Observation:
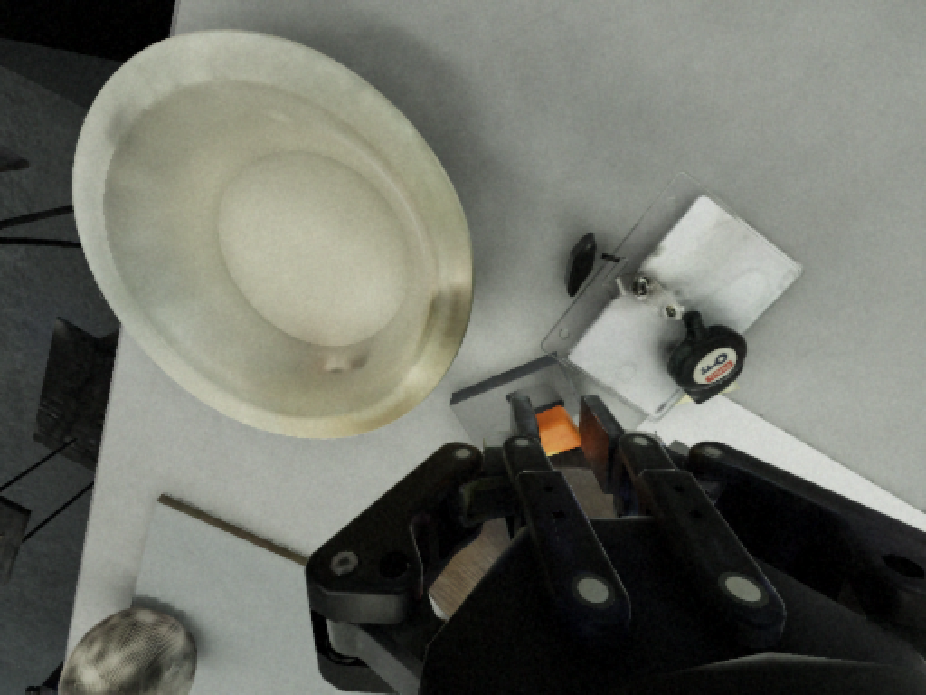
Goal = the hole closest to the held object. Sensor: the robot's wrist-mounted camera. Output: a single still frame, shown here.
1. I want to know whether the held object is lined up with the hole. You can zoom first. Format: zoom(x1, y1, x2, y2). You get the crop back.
zoom(470, 300, 660, 490)
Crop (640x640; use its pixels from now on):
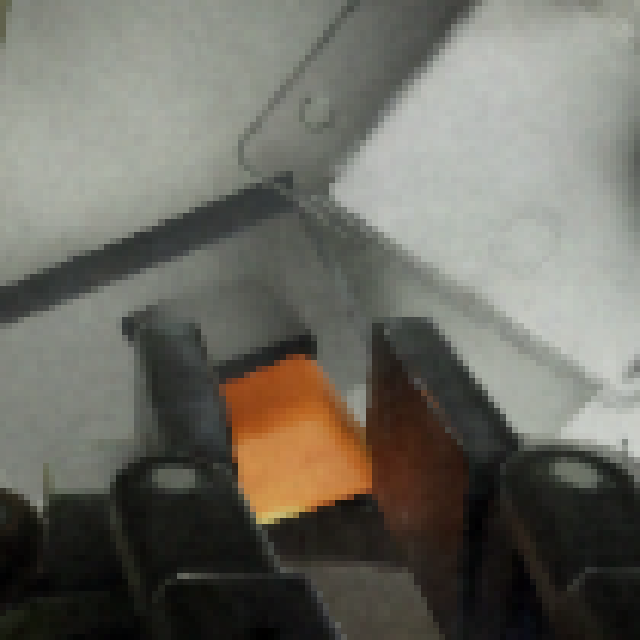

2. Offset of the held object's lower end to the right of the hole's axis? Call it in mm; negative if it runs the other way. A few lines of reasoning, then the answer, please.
Leading end at [263, 416], hole at [218, 337]
Gap along the axis ≈ 19.9 mm
Pushed straight in, it lands at [254, 332]
Its miss has a component of 36.6 px to the right
Scale that way ≈ 7.1 px/mm
Offset = 36.6 / 7.1 = 5.2 mm
So: 5.2

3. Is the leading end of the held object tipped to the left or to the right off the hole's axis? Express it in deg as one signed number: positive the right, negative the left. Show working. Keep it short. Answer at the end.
Leading end at [263, 416]
10 mm back along its center line: [271, 466]
If it were straight, that would be at [269, 465]
The difference has a component of 2.4 px to the right
At about 8.23 px/mm, that's 2.4 / 8.23 = 0.3 mm
Its rear end leans asin(0.3 / 10) = 2° that way, so its leading end points to the left
So: -2

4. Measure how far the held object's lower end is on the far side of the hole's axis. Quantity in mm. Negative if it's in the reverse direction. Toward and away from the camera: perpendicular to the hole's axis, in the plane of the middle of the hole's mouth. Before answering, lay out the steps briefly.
Leading end at [263, 416], hole at [218, 337]
Gap along the axis ≈ 19.9 mm
Pushed straight in, it lands at [254, 332]
Its miss has a component of 3.2 px nearer to the camera
Scale that way ≈ 5.9 px/mm
Offset = 3.2 / 5.9 = 0.5 mm
So: -0.5
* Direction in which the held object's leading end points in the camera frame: [0.09, -0.45, 0.89]
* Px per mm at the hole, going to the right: 7.1
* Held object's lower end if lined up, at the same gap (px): [224, 421]
